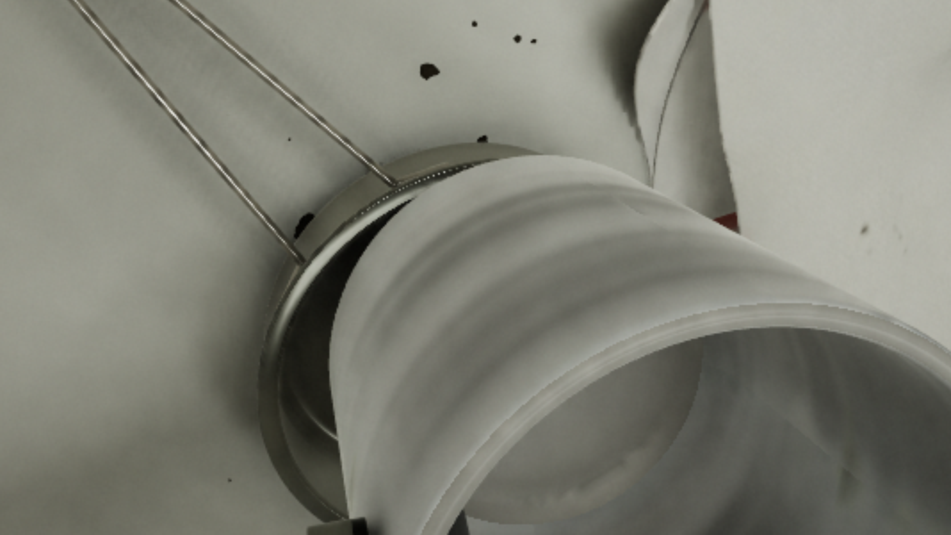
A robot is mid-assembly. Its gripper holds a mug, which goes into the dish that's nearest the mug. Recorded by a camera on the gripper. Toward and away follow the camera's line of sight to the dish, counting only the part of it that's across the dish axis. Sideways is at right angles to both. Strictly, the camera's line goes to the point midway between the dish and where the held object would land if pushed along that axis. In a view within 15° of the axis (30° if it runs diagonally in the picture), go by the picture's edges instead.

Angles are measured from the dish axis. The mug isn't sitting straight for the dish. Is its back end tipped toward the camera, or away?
Toward
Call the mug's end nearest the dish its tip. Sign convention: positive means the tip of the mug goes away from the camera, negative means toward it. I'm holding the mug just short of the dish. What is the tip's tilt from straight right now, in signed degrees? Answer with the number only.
12
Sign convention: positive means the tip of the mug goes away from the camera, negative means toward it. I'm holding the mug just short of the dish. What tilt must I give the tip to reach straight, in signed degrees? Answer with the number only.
-12
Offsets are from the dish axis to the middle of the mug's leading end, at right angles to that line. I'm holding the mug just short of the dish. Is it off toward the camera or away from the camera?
It's off toward the camera.
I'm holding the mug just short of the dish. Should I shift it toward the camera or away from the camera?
I should shift it away from the camera.
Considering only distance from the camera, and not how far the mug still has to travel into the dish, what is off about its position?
It is too close to the camera
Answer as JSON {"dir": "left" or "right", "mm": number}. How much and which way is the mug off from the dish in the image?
{"dir": "right", "mm": 10}
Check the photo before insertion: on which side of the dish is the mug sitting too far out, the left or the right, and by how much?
The right, 10 mm
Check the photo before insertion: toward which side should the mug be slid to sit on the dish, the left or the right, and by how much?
The left, 10 mm
